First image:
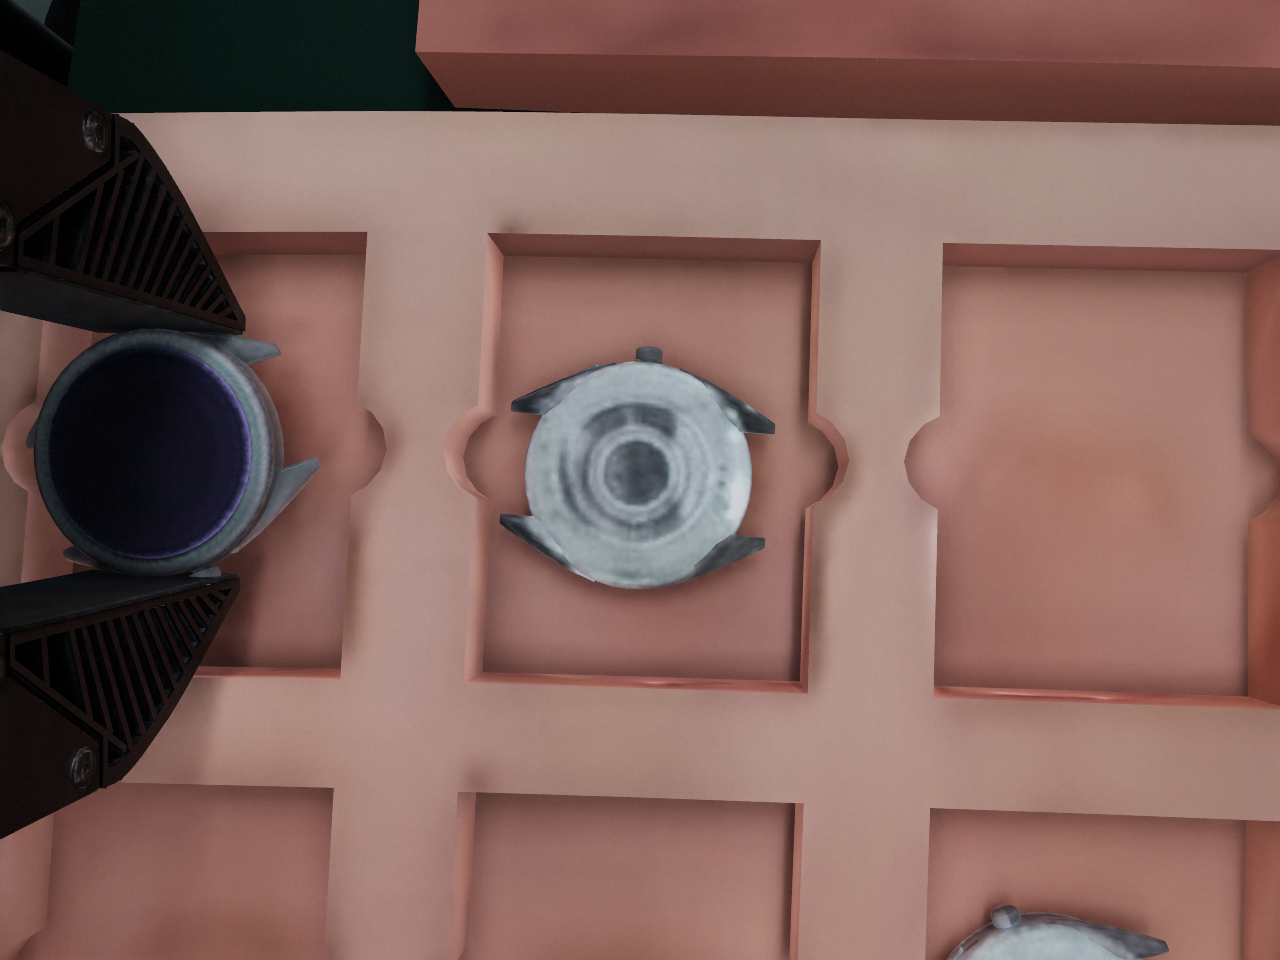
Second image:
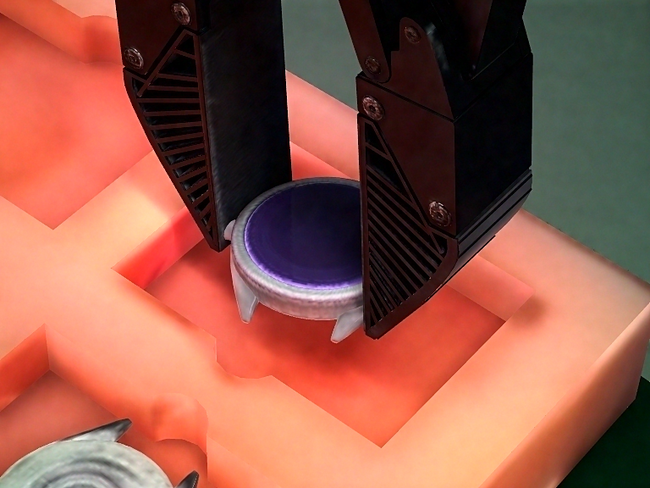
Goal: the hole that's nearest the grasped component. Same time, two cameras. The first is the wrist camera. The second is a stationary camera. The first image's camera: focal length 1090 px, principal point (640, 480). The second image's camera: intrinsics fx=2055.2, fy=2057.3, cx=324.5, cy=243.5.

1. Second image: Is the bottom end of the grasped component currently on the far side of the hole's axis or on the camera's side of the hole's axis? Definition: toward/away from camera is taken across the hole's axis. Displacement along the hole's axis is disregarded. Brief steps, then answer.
The second image: leading end at (324, 266), hole at (323, 279)
The first image: leading end at (178, 453), hole at (192, 452)
Let g be the gap along the axis, d the offset away from the second image's camera, and s the offset to the right in the second image
s ≈ 0.2 mm
In the second image it looks 3.2 mm out along the axis: 0.68 g + 0.73 d = 3.2
In the first image it looks 0.6 mm across the axis (down is positive): 0.72 d - 0.7 s = 0.6
Solving: g = 3.6 mm, d = 1.0 mm
So: Far side
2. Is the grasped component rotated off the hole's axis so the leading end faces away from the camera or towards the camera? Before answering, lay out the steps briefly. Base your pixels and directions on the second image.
If it were straight, the grasped component would be seen about 44° from end-on
It's seen about 47° from end-on
Its back end leans 47 - 44 = 3° away from the camera, so its leading end points towards the camera
So: Towards
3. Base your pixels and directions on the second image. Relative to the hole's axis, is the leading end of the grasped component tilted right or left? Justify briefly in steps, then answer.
Leading end at (324, 266)
10 mm back along its center line: (323, 233)
If it were straight, that would be at (324, 235)
The difference has a component of 1.5 px left
At about 4.45 px/mm, that's 1.5 / 4.45 = 0.3 mm
Its back end leans asin(0.3 / 10) = 2° that way, so its leading end points right
So: Right
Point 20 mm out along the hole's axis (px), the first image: (134, 442)
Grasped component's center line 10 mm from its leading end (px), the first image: (147, 452)
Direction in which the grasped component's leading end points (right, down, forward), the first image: [0.08, -0.01, 1.00]
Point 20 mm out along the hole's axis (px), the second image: (324, 218)
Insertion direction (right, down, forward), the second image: [-0.02, 0.70, 0.72]
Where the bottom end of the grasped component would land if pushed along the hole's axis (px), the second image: (323, 276)
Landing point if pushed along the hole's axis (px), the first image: (187, 454)
